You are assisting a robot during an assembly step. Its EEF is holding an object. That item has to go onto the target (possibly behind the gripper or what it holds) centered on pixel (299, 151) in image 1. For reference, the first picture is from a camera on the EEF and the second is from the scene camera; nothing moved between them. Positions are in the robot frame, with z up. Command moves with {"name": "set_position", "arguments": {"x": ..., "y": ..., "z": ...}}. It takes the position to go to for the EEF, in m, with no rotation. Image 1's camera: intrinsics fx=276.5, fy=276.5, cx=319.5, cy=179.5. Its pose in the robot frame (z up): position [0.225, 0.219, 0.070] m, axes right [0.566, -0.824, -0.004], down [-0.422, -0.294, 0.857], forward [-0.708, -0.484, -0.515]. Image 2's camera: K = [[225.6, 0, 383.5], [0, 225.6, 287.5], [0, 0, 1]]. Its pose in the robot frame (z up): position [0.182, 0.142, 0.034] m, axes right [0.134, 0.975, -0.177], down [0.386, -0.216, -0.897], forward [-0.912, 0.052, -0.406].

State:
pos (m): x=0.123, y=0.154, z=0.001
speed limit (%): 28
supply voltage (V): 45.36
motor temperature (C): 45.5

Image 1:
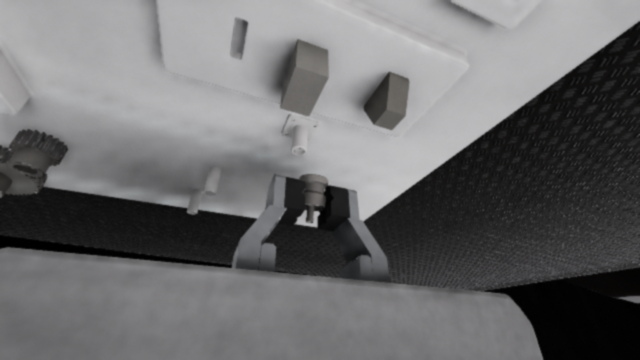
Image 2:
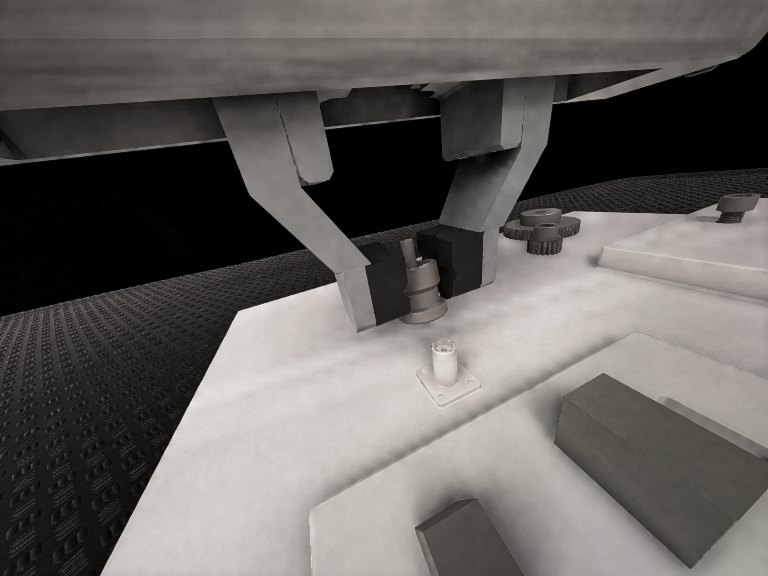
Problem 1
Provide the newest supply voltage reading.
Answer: 45.36 V
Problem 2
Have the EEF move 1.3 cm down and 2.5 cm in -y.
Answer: {"name": "set_position", "arguments": {"x": 0.123, "y": 0.129, "z": -0.012}}
